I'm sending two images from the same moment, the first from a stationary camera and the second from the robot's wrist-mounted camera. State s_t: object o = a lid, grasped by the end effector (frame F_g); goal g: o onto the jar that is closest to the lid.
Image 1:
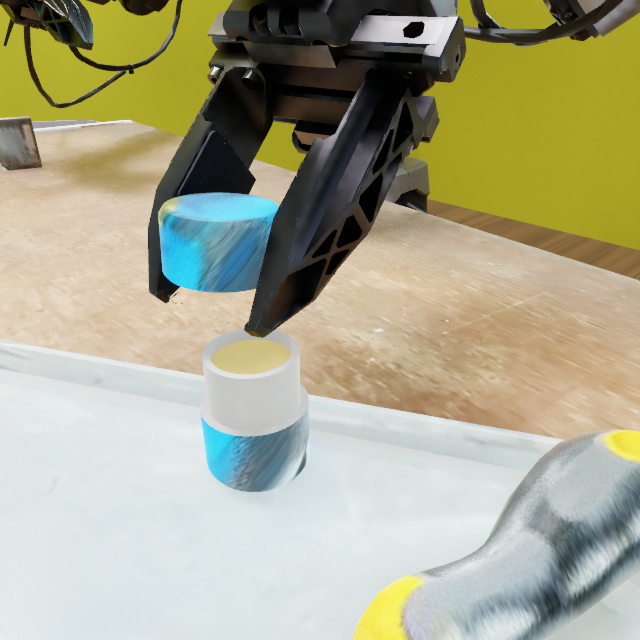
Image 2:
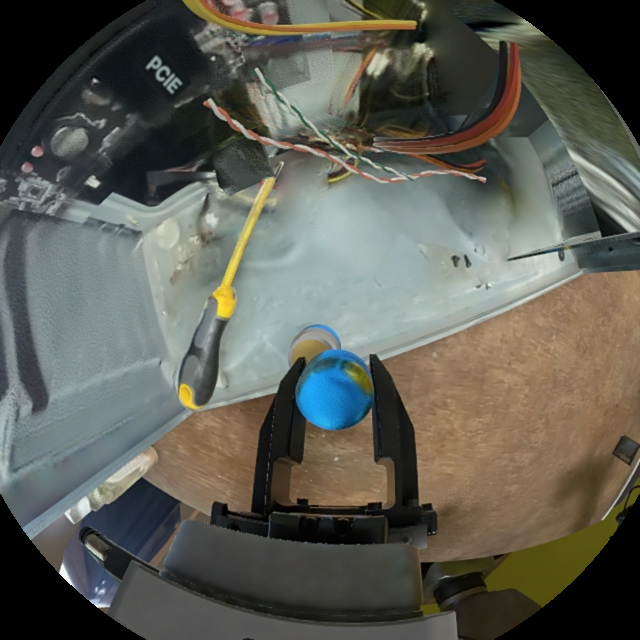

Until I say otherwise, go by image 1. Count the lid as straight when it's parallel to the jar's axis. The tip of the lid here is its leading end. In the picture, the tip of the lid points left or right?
left
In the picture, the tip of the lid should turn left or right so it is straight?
right
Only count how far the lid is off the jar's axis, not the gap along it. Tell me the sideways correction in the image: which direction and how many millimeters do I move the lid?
Right, 5.7 mm
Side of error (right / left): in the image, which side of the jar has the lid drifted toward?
Left
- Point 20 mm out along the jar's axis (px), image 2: (306, 370)
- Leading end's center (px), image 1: (223, 270)
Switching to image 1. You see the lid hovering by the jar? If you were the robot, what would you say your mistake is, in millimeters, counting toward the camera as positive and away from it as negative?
-14.6 mm
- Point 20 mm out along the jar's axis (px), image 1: (245, 286)
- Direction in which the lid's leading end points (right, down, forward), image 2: [0.12, -0.15, 0.98]
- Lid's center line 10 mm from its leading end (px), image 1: (222, 236)
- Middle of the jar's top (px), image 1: (250, 351)
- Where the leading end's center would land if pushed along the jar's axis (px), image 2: (337, 370)
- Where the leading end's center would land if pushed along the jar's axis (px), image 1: (228, 328)
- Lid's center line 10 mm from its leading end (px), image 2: (335, 390)
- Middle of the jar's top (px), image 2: (311, 359)
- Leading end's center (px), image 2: (336, 381)
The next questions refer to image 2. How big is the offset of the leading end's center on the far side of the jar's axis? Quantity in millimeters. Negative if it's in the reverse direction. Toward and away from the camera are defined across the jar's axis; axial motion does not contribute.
2.1
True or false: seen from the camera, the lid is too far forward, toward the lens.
False
